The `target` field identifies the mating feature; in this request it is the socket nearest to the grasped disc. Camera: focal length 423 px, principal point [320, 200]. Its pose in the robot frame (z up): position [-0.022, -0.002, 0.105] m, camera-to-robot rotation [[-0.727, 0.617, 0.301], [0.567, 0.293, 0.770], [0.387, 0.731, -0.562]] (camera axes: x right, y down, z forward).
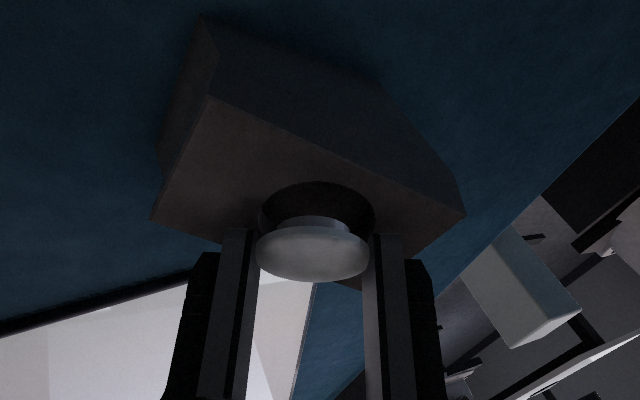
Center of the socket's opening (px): [316, 223]
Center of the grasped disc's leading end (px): [313, 232]
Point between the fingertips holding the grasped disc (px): [311, 270]
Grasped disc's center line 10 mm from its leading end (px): [311, 269]
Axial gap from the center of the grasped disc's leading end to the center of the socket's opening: 0.0029 m
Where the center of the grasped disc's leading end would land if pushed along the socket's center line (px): [313, 224]
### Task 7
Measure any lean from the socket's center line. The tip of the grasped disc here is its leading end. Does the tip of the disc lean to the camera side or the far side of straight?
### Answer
It leans to the camera side, by 13°.
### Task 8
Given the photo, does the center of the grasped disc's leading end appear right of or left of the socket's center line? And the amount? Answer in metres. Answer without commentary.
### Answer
Left, 0.0009 m
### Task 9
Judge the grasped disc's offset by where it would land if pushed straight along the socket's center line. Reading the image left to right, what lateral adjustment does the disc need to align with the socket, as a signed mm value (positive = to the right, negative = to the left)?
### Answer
+0.9 mm
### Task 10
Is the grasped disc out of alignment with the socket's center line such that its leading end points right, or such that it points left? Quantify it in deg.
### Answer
Right, 1 degree
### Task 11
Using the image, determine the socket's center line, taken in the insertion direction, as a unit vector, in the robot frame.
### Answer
[-0.24, 0.31, -0.92]
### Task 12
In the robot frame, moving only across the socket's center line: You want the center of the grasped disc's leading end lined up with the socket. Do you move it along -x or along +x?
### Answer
-x
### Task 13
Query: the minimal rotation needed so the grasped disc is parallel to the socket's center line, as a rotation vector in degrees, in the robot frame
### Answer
[9, -9, -5]
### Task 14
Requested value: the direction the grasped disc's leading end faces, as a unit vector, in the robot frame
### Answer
[-0.40, 0.15, -0.90]
